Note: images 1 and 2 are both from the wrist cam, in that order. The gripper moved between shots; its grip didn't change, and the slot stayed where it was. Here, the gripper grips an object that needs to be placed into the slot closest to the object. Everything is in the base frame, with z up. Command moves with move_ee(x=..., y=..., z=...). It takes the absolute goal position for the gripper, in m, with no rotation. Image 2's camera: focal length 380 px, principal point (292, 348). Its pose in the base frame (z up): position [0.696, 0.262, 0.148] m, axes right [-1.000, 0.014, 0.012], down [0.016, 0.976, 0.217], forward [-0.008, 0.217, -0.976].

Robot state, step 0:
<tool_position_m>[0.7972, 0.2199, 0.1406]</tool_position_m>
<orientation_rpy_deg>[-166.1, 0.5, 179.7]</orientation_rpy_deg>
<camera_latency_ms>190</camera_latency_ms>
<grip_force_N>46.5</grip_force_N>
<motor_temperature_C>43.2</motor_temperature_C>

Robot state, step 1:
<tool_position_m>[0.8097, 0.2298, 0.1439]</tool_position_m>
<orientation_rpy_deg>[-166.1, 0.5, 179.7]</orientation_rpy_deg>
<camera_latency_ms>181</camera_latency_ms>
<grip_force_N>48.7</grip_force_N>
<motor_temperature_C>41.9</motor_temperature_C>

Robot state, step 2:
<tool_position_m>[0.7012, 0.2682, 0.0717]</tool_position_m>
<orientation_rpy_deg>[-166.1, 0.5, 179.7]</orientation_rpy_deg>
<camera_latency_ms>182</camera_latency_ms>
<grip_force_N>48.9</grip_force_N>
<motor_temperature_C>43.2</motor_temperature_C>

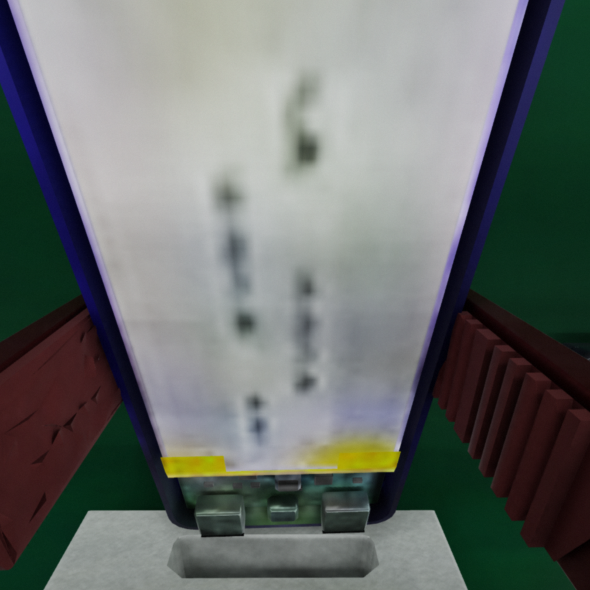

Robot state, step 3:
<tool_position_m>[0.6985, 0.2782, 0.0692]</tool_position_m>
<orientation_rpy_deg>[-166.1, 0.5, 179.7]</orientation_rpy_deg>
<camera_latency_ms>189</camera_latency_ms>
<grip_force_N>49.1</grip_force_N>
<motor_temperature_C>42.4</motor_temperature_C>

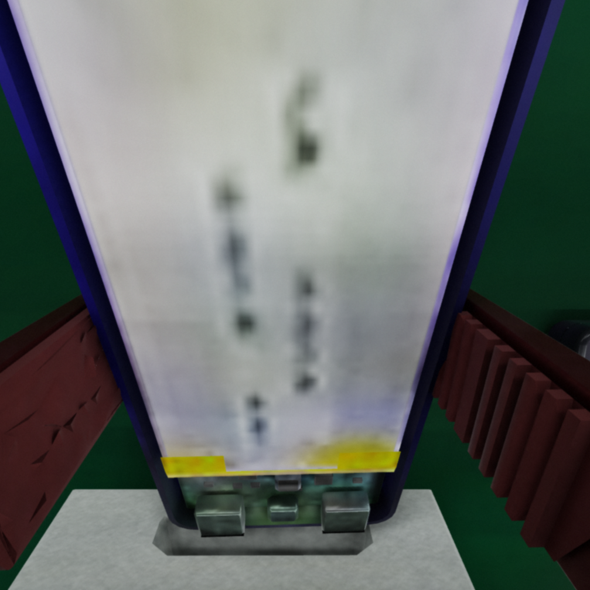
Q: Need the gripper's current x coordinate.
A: 0.6985 m
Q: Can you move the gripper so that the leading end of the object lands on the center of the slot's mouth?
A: move_ee(x=0.7045, y=0.2836, z=0.0698)
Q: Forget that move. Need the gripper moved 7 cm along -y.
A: move_ee(x=0.6985, y=0.2082, z=0.0692)
